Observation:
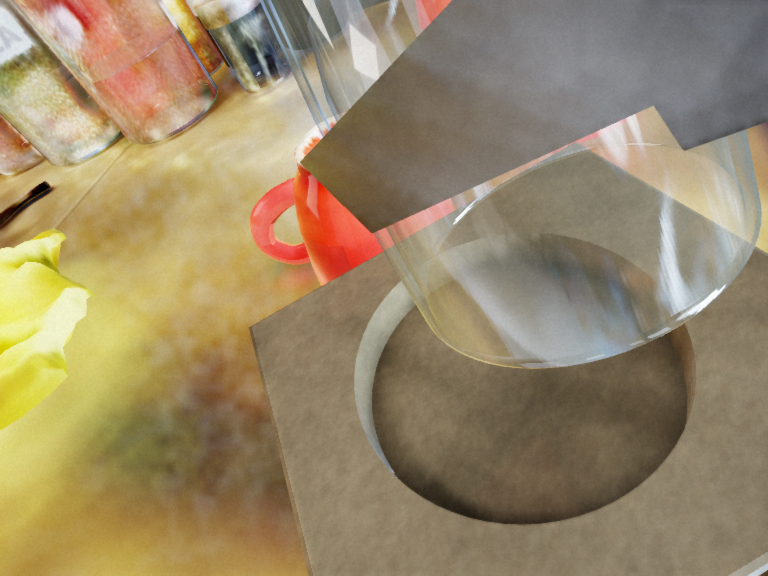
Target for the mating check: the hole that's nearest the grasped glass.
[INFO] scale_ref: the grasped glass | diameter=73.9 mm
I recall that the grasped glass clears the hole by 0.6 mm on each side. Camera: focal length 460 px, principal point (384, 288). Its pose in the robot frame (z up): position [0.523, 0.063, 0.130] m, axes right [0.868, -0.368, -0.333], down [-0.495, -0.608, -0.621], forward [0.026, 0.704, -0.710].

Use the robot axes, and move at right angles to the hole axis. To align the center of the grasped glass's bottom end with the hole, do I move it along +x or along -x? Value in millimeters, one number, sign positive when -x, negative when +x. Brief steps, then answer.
Move right ≈ -16.7 mm, along [0.89, -0.46, 0.00]
Move farther from the camera ≈ -21.3 mm, along [0.46, 0.89, 0.00]
x: -16.7 × 0.89 + -21.3 × 0.46 = -24.7 mm
Answer: 24.7

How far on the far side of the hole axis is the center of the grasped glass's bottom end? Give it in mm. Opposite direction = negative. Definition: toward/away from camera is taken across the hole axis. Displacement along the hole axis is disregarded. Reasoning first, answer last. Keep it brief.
Lower end at (560, 241), hole at (503, 348)
Gap along the axis ≈ 9.9 mm
Pushed straight in, it lands at (562, 268)
Its miss has a component of 70.5 px farther from the camera
Scale that way ≈ 3.31 px/mm
Offset = 70.5 / 3.31 = 21.3 mm
Answer: 21.3

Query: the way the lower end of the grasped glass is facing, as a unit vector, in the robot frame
[0.13, -0.21, -0.97]

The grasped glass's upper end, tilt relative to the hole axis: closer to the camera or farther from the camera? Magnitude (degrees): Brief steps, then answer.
If it were straight, the grasped glass would be seen about 44° from end-on
It's seen about 51° from end-on
Its upper end leans 51 - 44 = 7° farther from the camera, so its lower end points closer to the camera
Answer: 7° farther

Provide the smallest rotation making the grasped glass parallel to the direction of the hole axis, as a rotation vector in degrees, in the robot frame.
[12, 7, 0]

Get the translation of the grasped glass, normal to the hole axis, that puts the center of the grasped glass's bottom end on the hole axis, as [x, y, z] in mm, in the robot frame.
[-24.6, -11.2, 0.0]

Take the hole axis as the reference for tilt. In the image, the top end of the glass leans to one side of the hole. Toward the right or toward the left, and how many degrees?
Toward the left, 12°

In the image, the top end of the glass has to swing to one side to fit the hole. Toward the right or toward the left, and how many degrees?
Toward the right, 12°
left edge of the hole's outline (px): (355, 366)
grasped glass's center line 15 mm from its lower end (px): (539, 192)
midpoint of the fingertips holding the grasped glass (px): (446, 71)
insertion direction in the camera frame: [0.33, 0.62, 0.71]
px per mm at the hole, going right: 4.4
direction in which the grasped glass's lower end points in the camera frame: [0.51, 0.67, 0.54]
